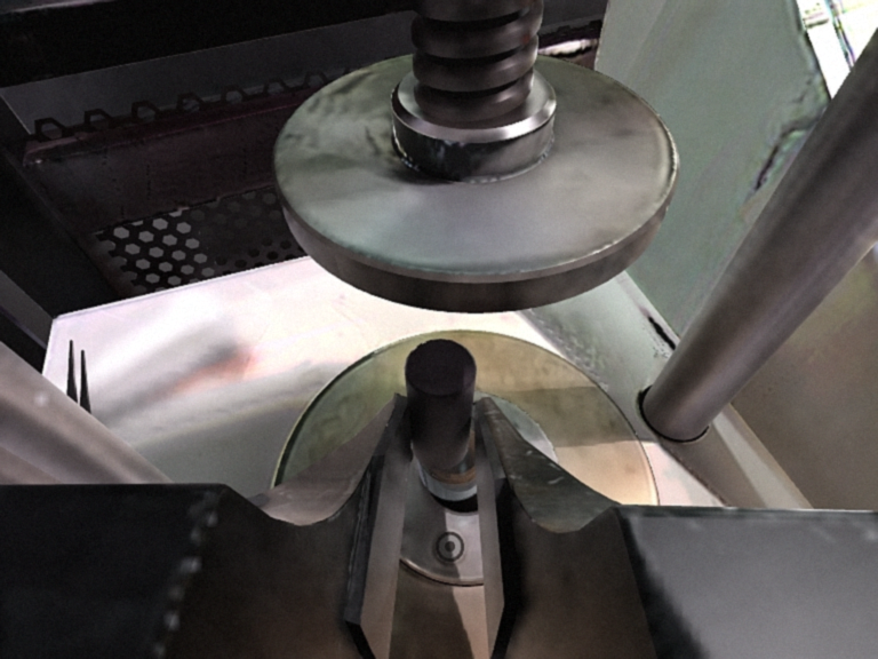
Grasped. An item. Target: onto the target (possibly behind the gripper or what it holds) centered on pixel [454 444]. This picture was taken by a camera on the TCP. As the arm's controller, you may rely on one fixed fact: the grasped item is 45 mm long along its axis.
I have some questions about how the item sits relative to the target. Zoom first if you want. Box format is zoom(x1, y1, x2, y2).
zoom(340, 350, 540, 550)
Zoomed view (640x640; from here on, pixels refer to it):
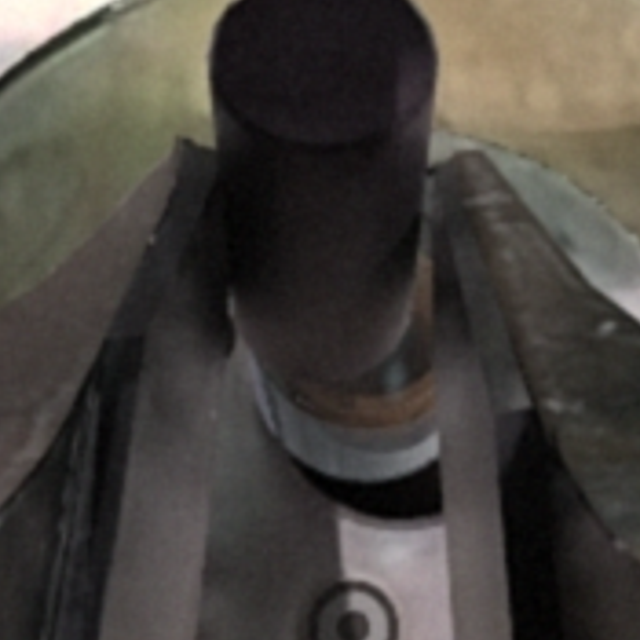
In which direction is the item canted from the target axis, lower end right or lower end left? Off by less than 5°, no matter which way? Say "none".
none
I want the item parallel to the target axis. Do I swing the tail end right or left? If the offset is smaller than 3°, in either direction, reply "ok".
ok
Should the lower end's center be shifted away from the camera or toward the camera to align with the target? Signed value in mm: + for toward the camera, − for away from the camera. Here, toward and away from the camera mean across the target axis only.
+0.2
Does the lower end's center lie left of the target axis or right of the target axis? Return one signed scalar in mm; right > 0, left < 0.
-4.4
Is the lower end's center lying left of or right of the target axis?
Left
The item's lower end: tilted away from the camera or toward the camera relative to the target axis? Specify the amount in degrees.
0°
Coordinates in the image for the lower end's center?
x=322, y=299
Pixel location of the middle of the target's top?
x=366, y=302
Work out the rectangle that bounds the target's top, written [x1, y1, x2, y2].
[247, 194, 487, 420]
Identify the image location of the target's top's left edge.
x=244, y=305
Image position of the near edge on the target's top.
x=370, y=422
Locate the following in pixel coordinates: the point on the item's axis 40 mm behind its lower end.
x=322, y=84
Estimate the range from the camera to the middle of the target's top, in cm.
16.0 cm
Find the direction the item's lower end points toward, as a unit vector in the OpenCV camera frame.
[0.00, 0.61, 0.79]
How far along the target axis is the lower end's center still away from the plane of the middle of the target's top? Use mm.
0.6 mm
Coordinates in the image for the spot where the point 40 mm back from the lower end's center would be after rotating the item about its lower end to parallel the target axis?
x=311, y=85
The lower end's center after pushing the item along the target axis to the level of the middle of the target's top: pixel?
x=322, y=301
